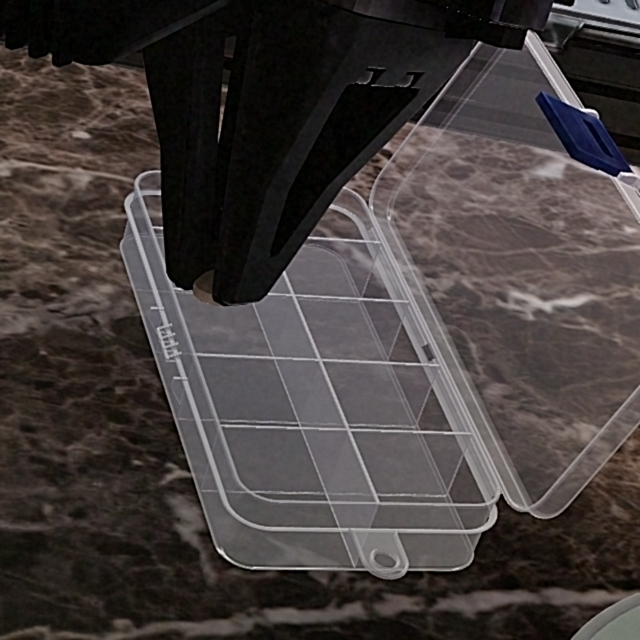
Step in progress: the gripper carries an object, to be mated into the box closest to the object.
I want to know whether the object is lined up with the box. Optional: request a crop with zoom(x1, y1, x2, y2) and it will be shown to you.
zoom(0, 150, 370, 520)
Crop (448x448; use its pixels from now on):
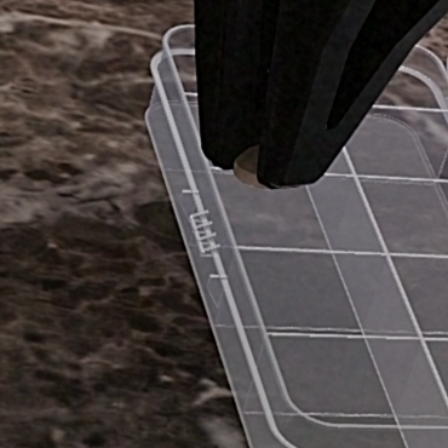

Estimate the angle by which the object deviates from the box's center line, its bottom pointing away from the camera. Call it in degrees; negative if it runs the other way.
-3.5

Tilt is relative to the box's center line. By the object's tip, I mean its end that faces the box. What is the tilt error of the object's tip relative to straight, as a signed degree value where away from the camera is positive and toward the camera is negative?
-3.5°

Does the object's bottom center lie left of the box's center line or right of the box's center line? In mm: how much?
left, 8 mm

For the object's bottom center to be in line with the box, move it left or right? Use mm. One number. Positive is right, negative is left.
8

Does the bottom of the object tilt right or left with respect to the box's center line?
right

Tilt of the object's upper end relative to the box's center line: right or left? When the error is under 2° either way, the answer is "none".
left
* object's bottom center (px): [262, 179]
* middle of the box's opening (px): [297, 210]
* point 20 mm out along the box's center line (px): [322, 127]
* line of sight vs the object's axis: 59.7°
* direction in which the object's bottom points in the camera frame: [-0.13, 0.85, 0.51]
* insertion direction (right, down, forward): [-0.26, 0.79, 0.56]
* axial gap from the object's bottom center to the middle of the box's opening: 5 mm
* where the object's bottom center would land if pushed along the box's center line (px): [257, 199]
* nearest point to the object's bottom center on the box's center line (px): [302, 191]
